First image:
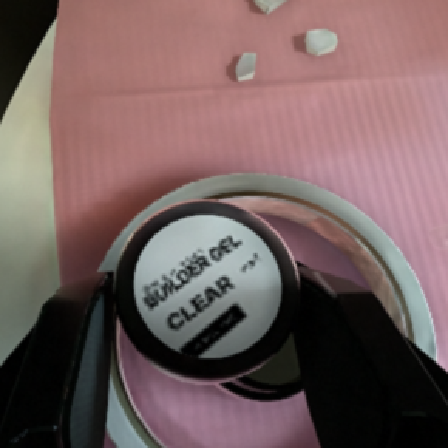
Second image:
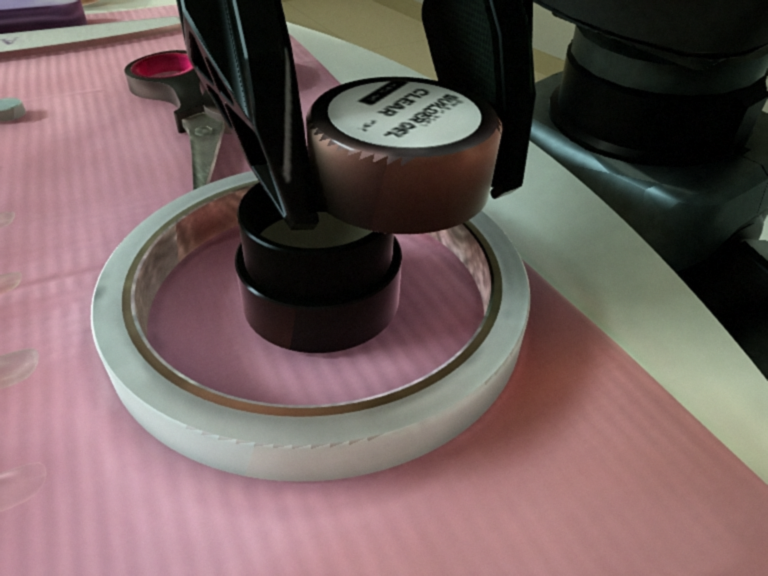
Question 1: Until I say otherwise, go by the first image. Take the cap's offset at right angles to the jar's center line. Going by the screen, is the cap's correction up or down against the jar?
The correction is down on the screen.
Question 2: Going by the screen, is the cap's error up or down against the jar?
The error is up on the screen.
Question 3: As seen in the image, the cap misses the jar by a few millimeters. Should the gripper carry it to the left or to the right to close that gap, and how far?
To the right, 16.8 mm
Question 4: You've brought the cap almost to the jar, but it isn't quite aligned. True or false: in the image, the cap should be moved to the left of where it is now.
False
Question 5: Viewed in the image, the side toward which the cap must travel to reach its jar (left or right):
Right
